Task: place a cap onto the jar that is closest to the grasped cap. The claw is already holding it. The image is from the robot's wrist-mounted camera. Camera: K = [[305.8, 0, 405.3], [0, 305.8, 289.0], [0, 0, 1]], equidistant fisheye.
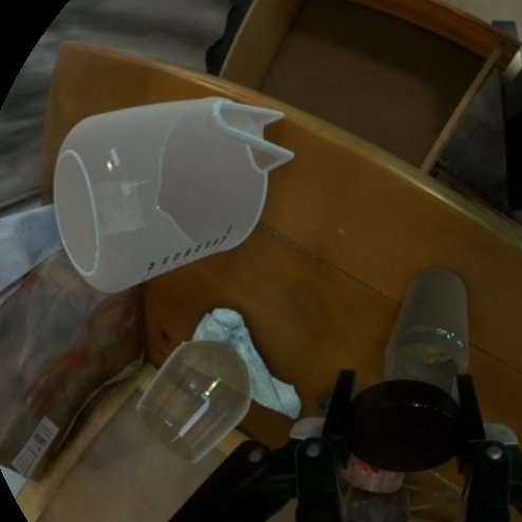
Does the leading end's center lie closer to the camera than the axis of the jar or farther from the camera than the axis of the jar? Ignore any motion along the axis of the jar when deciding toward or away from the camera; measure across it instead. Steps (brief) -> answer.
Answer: Leading end at [404, 419], jar at [424, 376]
Gap along the axis ≈ 29.2 mm
Pushed straight on, it lands at [414, 372]
Its miss has a component of 2.6 px closer to the camera
Scale that way ≈ 1.59 px/mm
Offset = 2.6 / 1.59 = 1.6 mm
Final answer: Closer
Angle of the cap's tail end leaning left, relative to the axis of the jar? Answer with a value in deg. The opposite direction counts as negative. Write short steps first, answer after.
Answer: Leading end at [404, 419]
10 mm back along its center line: [403, 439]
If it were straight, that would be at [399, 439]
The difference has a component of 3.7 px right
At about 2.72 px/mm, that's 3.7 / 2.72 = 1.4 mm
Its tail end leans asin(1.4 / 10) = 8° that way, so its leading end points left
Final answer: -8
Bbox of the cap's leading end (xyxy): [348, 378, 460, 450]
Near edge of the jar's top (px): [430, 344]
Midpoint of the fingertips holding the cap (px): [405, 386]
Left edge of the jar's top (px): [383, 369]
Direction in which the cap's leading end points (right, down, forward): [0.01, -0.43, 0.90]
